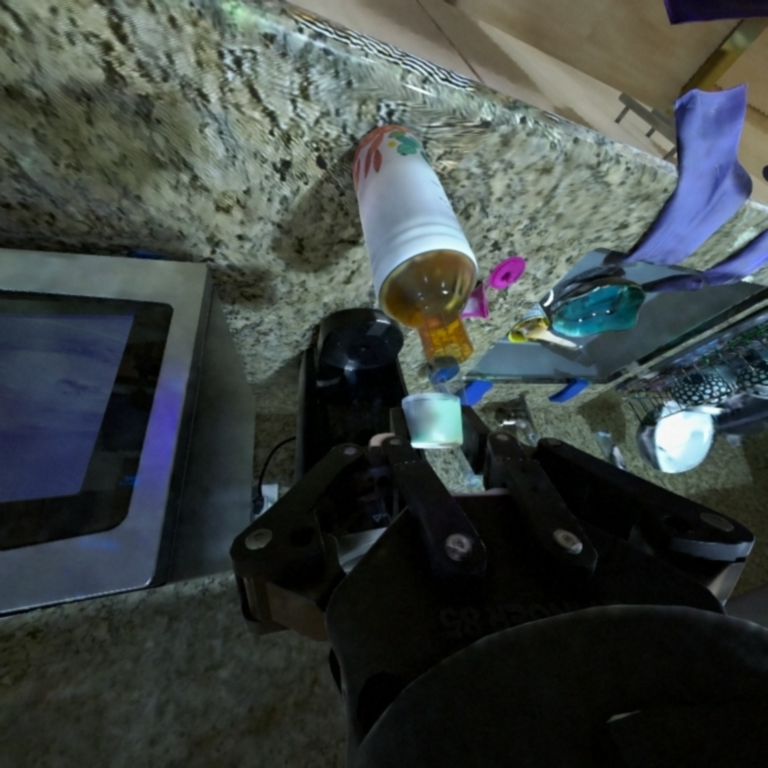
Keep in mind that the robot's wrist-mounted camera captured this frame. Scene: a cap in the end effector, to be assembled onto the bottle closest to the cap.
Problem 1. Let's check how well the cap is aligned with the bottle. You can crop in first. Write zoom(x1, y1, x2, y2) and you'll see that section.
zoom(330, 310, 490, 470)
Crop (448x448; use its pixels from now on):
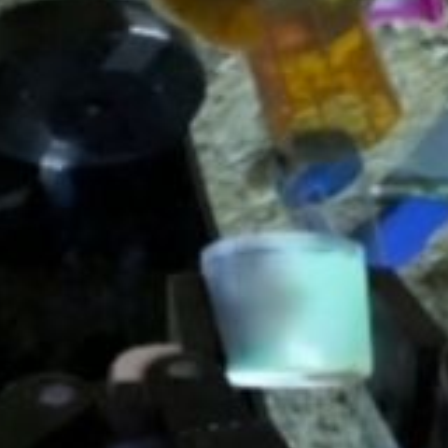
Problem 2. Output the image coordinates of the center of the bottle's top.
(337, 128)
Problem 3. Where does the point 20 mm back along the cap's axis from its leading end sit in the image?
(284, 354)
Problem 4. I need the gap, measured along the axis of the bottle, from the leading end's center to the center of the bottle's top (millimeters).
20.3 mm
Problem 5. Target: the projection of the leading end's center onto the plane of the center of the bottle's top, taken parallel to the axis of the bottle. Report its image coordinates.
(258, 166)
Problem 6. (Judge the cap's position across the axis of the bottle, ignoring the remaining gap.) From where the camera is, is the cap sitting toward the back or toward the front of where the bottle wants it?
back
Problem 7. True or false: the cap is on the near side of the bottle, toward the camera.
False
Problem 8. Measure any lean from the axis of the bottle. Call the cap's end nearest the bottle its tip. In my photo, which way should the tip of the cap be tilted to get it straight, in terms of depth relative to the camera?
Away from the camera
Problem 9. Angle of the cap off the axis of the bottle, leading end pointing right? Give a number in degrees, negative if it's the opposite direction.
13
